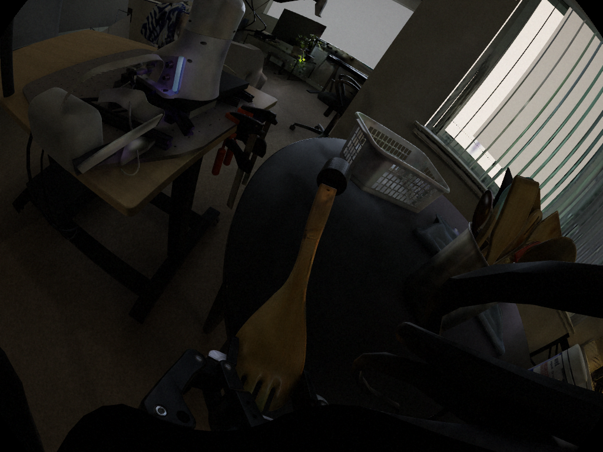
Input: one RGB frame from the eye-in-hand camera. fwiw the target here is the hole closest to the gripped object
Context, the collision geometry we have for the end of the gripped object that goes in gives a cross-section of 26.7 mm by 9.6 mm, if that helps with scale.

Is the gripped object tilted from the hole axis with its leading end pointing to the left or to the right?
Left
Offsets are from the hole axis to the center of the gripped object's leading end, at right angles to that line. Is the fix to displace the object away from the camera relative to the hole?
No
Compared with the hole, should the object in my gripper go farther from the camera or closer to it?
It should go closer to the camera.
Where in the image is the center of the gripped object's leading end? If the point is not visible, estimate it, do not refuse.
(328,187)
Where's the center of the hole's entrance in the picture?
(331,182)
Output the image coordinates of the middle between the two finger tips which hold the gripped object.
(264,359)
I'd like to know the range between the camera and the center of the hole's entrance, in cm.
36.4 cm
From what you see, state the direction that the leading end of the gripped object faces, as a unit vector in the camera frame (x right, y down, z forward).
[0.25, -0.61, 0.75]
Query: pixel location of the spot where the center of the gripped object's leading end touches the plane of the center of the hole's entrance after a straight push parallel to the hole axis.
(328,186)
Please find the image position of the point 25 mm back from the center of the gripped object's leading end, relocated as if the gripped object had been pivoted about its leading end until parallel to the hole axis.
(324,195)
